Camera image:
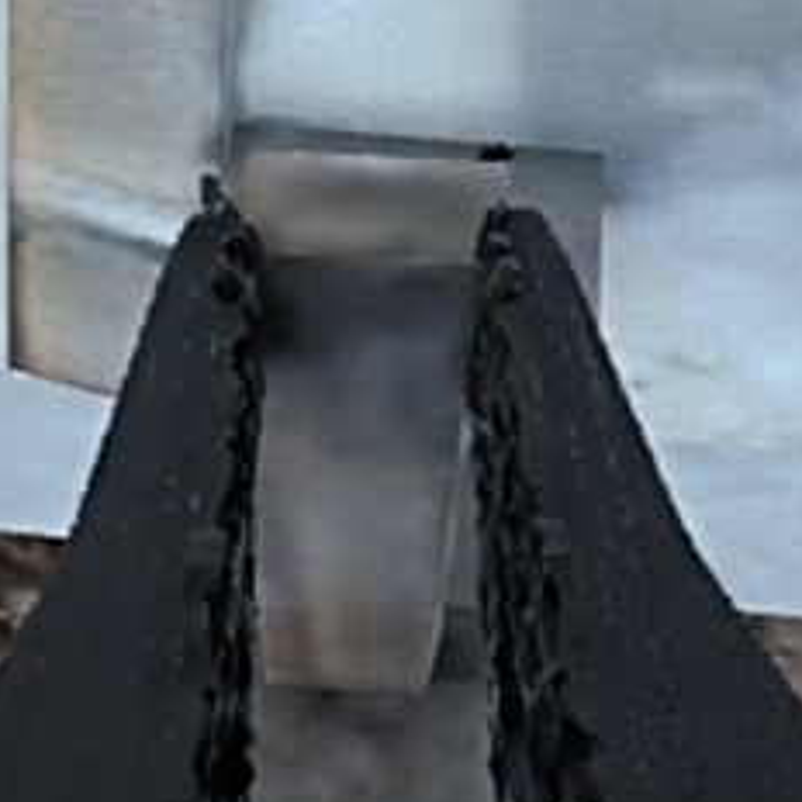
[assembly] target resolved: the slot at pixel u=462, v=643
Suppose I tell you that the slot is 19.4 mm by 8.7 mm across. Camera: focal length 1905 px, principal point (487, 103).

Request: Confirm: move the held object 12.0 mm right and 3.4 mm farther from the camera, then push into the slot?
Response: Not yet. Twist the held object 2.5° counterclockwise, as seen from its back end. Then make that move, and guide it straight in.
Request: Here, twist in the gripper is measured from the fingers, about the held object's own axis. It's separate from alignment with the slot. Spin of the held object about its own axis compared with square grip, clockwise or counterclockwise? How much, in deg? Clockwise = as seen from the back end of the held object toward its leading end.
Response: clockwise, 8.9°
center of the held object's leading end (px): (353, 657)
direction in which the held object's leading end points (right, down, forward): [-0.06, 0.53, 0.85]
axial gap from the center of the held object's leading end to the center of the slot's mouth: 0.6 mm
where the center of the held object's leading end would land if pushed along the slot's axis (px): (353, 659)
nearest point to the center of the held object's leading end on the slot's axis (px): (462, 641)
